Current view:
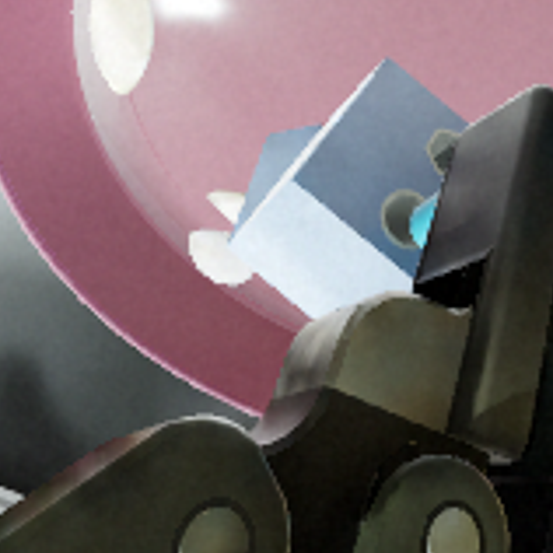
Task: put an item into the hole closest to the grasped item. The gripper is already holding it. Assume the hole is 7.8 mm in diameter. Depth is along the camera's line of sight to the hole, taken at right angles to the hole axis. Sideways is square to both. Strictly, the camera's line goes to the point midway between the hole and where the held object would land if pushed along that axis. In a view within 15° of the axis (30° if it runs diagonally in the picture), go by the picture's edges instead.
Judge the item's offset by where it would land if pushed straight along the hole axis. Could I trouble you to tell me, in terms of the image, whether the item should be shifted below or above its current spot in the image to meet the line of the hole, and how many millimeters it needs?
Above, 3.0 mm
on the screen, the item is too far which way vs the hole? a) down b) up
a
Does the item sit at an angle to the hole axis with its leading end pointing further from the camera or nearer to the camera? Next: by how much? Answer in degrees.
Unclear from this view: probably between 30.0° nearer and 3.0° further. I'd look again from closer, or from another side.
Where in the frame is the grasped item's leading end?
[428, 229]
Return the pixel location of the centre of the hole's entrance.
[408, 219]
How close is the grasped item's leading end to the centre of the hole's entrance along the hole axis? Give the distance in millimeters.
3.7 mm
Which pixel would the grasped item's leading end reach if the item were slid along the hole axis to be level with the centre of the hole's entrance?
[417, 237]
